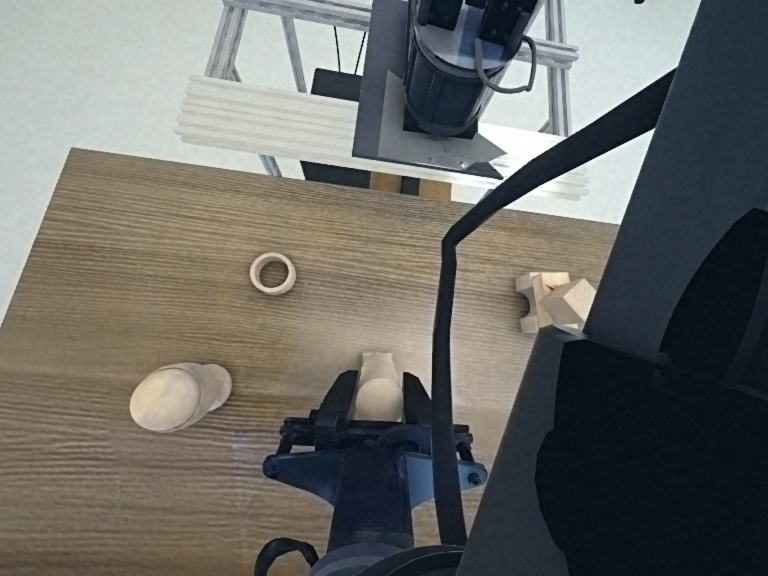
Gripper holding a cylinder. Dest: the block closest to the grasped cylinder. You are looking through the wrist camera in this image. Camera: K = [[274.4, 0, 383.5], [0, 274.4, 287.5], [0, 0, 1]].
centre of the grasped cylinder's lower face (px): [378, 369]
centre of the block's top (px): [376, 384]
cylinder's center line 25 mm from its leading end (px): [378, 376]
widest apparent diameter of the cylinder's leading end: 33 px
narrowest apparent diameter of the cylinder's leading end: 32 px
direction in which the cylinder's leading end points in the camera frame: [-0.03, 0.07, 1.00]
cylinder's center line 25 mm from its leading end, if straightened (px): [380, 371]
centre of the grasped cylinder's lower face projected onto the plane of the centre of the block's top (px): [377, 368]
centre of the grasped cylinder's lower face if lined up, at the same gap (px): [377, 386]
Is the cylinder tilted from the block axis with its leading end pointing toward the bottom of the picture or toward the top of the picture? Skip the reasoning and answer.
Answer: up
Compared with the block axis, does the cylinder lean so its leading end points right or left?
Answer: right
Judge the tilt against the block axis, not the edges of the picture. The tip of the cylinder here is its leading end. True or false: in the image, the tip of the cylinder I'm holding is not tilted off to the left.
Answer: True
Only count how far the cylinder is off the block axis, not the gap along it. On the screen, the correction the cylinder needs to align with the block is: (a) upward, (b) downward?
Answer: (b) downward
